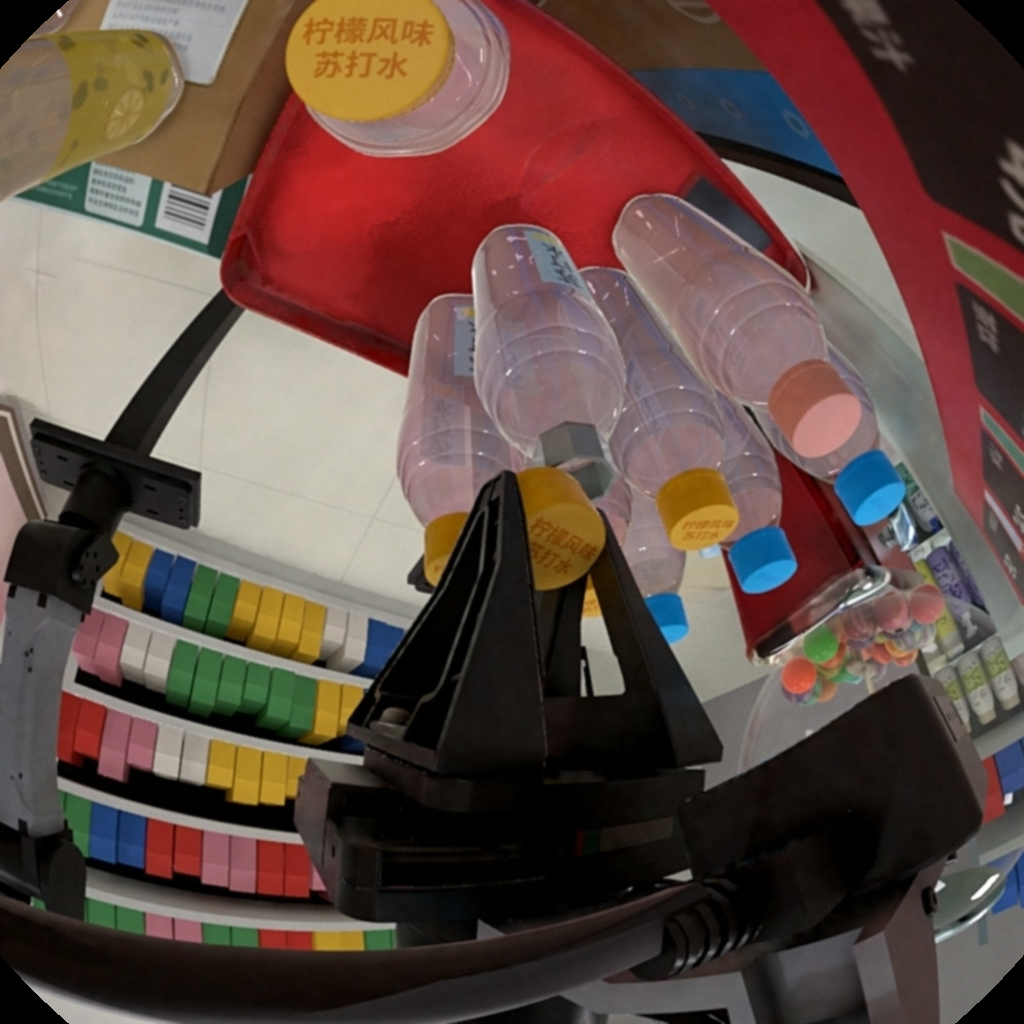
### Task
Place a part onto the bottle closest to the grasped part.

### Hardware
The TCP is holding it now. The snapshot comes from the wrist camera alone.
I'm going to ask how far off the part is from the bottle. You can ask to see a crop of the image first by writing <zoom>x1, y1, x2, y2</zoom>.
<zoom>360, 350, 670, 660</zoom>
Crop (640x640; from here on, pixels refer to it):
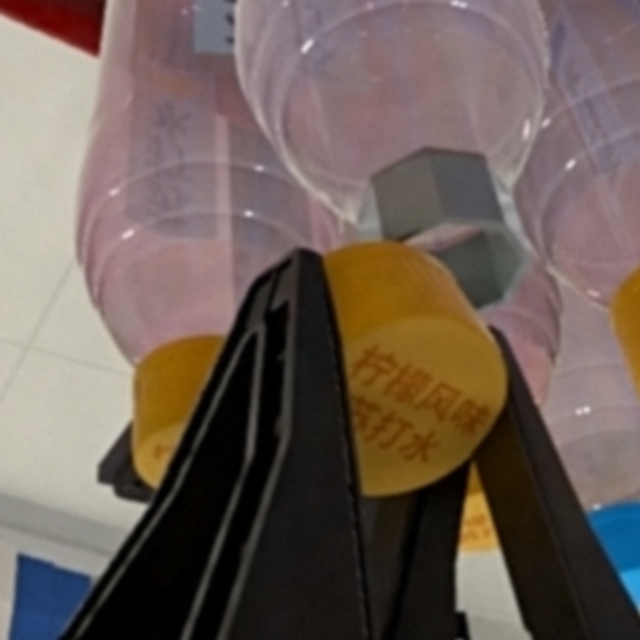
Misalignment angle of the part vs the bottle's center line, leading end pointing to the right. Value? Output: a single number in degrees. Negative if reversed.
-13
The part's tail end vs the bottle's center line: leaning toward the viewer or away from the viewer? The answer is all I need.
Toward
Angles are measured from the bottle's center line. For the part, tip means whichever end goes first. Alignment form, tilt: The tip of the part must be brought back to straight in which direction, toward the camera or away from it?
The tip must be brought back 15° toward the camera.
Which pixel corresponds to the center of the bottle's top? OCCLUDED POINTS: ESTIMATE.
(450, 274)
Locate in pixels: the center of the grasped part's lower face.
(362, 336)
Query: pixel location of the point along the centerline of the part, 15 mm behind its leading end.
(395, 396)
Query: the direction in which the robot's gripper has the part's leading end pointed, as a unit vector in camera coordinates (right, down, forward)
[-0.25, -0.54, 0.81]
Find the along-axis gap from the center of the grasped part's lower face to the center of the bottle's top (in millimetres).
10.6 mm
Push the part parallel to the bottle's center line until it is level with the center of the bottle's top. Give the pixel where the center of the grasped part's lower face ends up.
(354, 282)
